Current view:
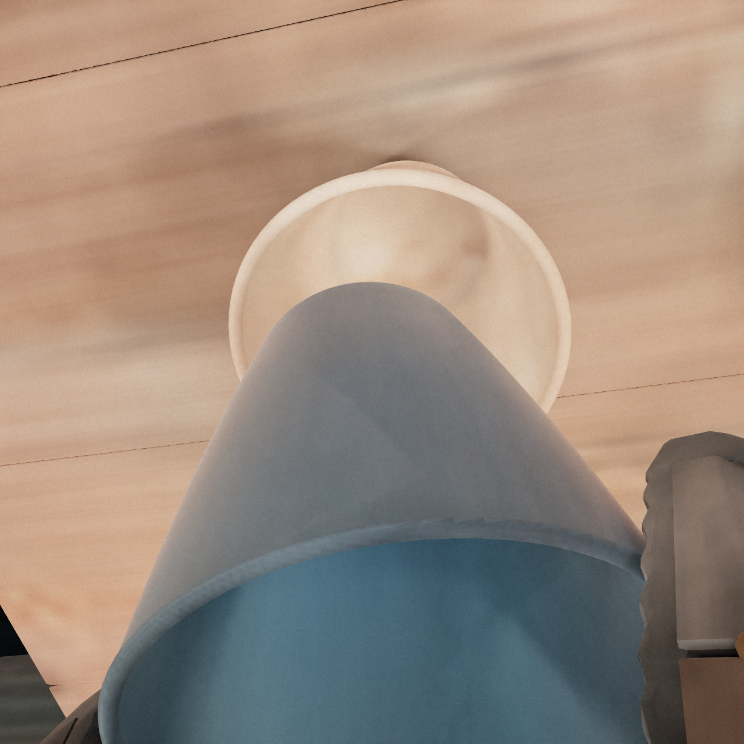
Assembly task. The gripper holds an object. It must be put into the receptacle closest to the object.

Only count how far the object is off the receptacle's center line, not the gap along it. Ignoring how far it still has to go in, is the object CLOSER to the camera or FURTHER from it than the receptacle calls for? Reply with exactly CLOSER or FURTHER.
CLOSER
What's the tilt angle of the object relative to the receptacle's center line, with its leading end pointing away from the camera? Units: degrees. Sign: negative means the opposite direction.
-7
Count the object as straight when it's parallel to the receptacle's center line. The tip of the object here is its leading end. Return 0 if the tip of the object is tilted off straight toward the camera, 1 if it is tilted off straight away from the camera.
0
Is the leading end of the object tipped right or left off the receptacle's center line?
left
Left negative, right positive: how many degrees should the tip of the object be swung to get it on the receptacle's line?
11°
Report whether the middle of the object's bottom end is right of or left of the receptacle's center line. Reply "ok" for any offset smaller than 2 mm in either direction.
left
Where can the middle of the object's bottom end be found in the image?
[364, 370]
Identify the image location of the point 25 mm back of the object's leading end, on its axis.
[375, 443]
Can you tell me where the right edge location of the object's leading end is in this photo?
[466, 375]
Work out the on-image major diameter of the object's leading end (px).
208
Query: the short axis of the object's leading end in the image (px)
168
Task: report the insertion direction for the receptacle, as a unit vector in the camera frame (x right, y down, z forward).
[0.08, -0.46, 0.88]
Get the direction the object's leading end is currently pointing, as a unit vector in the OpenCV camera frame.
[-0.09, -0.59, 0.80]
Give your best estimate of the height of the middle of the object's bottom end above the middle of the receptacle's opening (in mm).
21.0
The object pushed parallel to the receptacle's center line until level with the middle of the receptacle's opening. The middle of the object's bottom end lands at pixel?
[372, 332]
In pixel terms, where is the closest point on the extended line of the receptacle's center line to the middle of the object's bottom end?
[392, 388]
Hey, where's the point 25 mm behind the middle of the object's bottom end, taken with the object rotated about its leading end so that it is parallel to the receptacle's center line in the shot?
[353, 428]
